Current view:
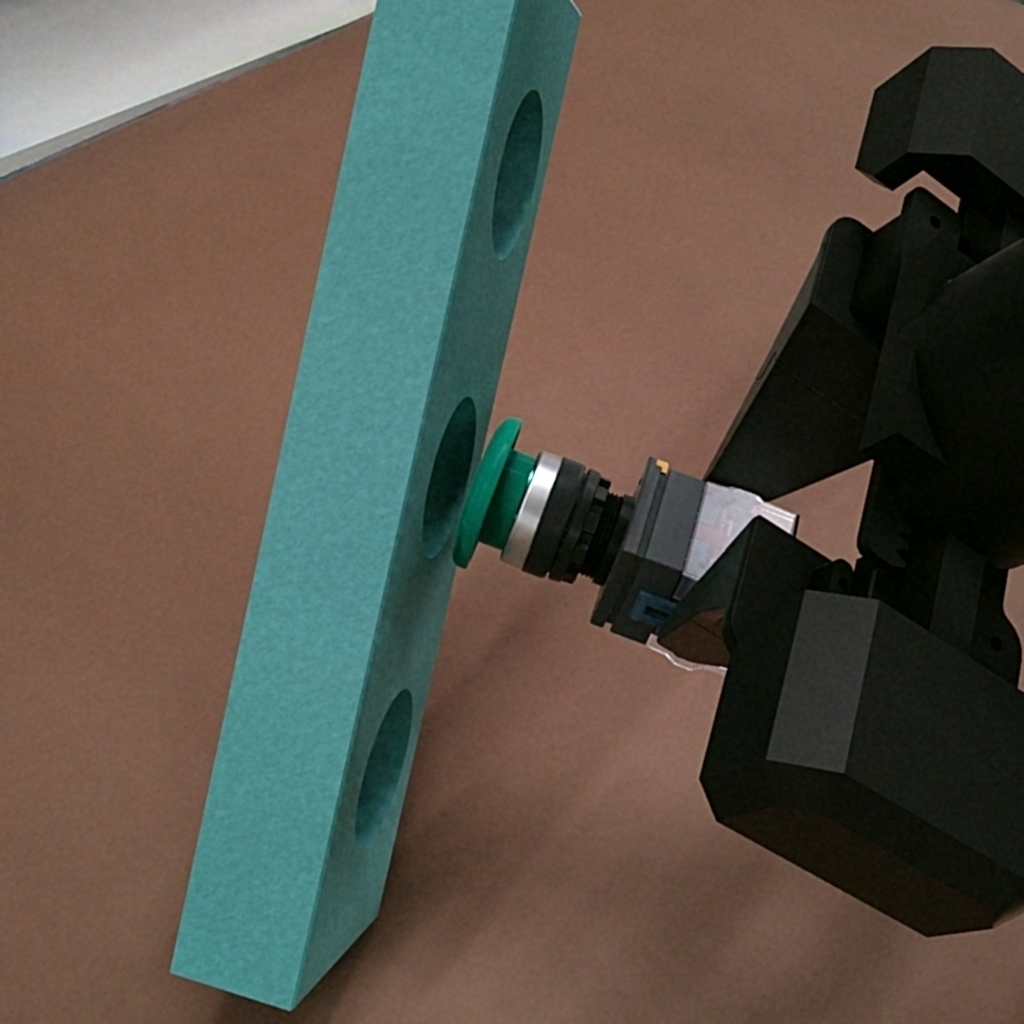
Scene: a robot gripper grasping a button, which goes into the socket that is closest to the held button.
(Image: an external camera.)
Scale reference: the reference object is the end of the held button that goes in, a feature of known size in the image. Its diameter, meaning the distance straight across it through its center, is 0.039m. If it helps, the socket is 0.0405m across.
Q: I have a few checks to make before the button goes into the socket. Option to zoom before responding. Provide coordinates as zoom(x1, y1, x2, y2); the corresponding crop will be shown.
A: zoom(300, 240, 750, 690)
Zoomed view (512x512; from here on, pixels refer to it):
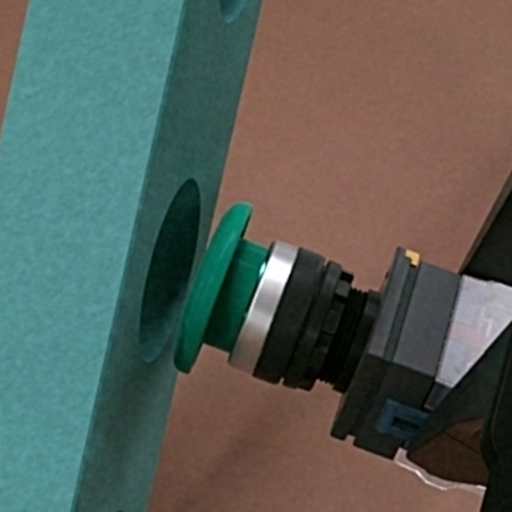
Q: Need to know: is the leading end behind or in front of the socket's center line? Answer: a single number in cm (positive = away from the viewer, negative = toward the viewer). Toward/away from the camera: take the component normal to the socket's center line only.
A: 0.14
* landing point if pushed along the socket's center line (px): [171, 275]
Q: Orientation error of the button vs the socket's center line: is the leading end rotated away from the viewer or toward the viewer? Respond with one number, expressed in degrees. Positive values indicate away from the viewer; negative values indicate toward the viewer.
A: -10
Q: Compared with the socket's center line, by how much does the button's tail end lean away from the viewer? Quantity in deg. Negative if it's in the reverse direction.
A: 10
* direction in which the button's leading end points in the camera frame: [-0.94, -0.35, 0.01]
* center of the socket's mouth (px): [170, 270]
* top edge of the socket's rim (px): [193, 178]
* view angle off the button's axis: 88 degrees
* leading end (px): [193, 280]
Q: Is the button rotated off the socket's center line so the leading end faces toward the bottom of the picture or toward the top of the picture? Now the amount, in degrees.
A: up, 7 degrees
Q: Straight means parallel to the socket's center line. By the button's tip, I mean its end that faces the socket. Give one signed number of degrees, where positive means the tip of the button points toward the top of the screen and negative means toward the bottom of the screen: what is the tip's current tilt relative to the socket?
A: 7
